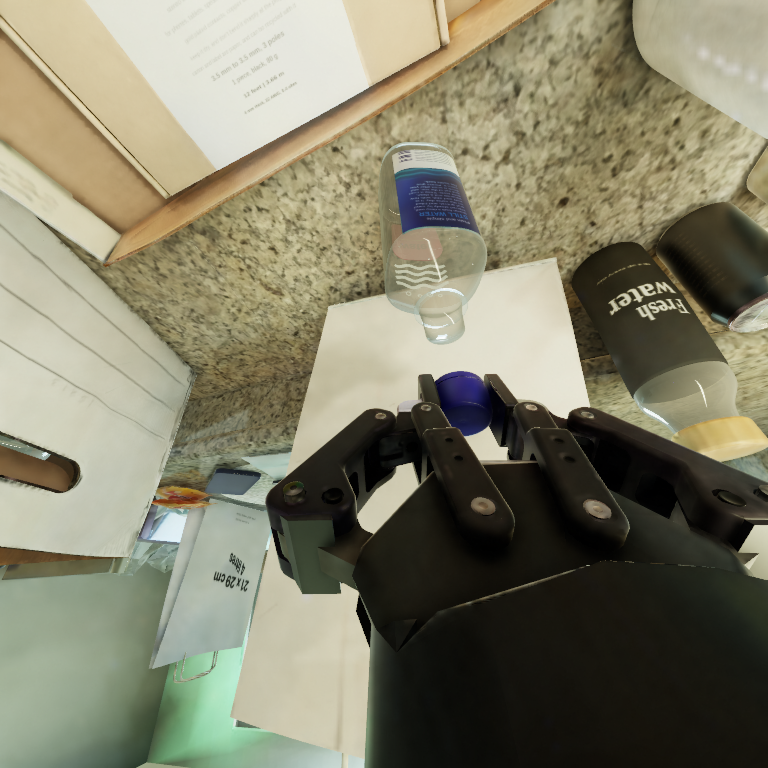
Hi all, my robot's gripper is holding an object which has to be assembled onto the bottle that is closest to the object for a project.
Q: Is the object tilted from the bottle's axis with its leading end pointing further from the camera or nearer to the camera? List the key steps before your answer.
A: Leading end at (457, 389)
20 mm back along its center line: (462, 419)
If it were straight, that would be at (464, 423)
The difference has a component of 3.5 px nearer to the camera
At about 0.82 px/mm, that's 3.5 / 0.82 = 4.3 mm
Its back end leans asin(4.3 / 20) = 12° that way, so its leading end points further from the camera
Answer: Further
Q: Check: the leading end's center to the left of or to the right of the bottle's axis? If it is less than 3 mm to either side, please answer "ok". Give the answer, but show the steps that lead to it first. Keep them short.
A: Leading end at (457, 389), bottle at (445, 332)
Gap along the axis ≈ 37.1 mm
Pushed straight on, it lands at (446, 336)
Its miss has a component of 0.1 px to the right
Scale that way ≈ 1.73 px/mm
Offset = 0.1 / 1.73 = 0.1 mm
Answer: ok
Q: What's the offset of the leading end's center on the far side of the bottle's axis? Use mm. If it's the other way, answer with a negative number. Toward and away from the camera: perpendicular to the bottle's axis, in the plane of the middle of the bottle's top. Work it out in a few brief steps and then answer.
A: Leading end at (457, 389), bottle at (445, 332)
Gap along the axis ≈ 37.1 mm
Pushed straight on, it lands at (446, 336)
Its miss has a component of 4.0 px further from the camera
Scale that way ≈ 1.08 px/mm
Offset = 4.0 / 1.08 = 3.7 mm
Answer: 3.7
